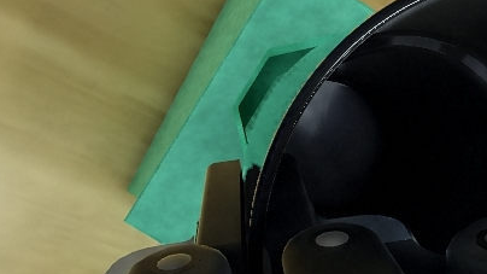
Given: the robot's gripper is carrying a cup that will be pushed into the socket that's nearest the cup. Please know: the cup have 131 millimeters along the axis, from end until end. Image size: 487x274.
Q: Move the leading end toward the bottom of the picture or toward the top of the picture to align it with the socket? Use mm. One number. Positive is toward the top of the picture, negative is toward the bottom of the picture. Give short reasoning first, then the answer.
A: Leading end at (320, 140), socket at (320, 122)
Gap along the axis ≈ 5.9 mm
Pushed straight in, it lands at (319, 139)
Its miss has a component of 17.6 px toward the bottom of the picture
Scale that way ≈ 2.74 px/mm
Offset = 17.6 / 2.74 = 6.4 mm
Answer: 6.4

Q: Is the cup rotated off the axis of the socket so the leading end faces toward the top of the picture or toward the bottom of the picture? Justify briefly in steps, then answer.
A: Leading end at (320, 140)
50 mm back along its center line: (360, 161)
If it were straight, that would be at (336, 150)
The difference has a component of 10.9 px toward the bottom of the picture
At about 3.65 px/mm, that's 10.9 / 3.65 = 3.0 mm
Its back end leans asin(3.0 / 50) = 3° that way, so its leading end points toward the top of the picture
Answer: Up

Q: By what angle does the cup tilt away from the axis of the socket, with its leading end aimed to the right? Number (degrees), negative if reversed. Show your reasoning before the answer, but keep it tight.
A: Leading end at (320, 140)
50 mm back along its center line: (360, 161)
If it were straight, that would be at (336, 150)
The difference has a component of 24.4 px to the right
At about 3.64 px/mm, that's 24.4 / 3.64 = 6.7 mm
Its back end leans asin(6.7 / 50) = 8° that way, so its leading end points to the left
Answer: -8
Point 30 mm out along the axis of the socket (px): (327, 124)
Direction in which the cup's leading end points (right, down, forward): [-0.19, -0.15, 0.97]
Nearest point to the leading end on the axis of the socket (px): (321, 122)
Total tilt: 8 deg
